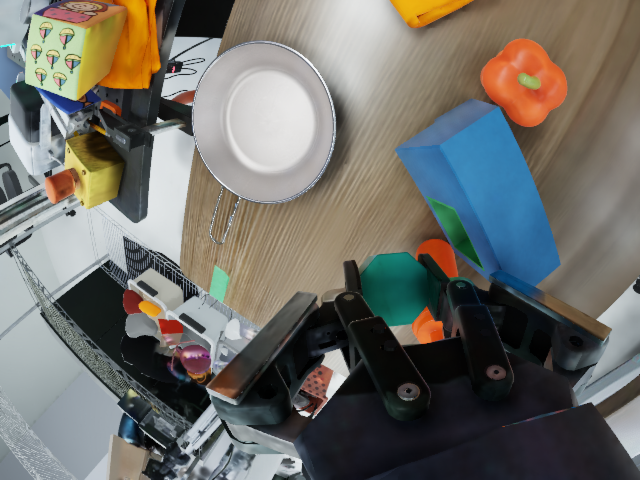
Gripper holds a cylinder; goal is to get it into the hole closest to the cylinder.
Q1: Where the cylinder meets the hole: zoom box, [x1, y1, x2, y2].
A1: [270, 130, 480, 340]
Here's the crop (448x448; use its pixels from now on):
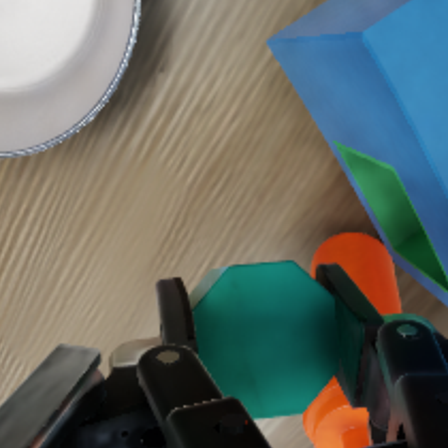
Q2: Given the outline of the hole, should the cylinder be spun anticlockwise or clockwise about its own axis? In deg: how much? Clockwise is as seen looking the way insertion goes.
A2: 16° clockwise
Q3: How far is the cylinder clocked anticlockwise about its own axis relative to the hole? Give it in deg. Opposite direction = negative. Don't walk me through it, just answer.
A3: 16
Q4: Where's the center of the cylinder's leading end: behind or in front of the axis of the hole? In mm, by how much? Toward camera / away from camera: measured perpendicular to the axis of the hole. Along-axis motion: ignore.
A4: Can't tell exactly from this view: probably between 9 mm in front and 3 mm behind. A closer look or another angle would help.
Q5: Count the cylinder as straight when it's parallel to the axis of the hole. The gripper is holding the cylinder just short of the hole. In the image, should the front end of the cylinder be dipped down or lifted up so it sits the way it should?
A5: down
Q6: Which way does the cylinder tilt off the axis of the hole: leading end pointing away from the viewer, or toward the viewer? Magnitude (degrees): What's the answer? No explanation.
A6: 8° away
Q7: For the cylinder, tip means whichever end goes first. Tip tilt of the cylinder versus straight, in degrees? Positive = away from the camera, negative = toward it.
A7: +8°
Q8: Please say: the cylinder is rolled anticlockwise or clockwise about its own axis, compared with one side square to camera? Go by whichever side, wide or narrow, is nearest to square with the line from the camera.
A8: clockwise
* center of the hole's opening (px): [394, 216]
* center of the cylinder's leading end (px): [296, 281]
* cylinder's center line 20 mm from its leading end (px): [249, 338]
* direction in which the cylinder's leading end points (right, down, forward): [0.65, -0.76, 0.03]
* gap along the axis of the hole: 33 mm
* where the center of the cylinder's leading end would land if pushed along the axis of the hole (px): [395, 214]
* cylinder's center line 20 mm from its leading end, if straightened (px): [234, 321]
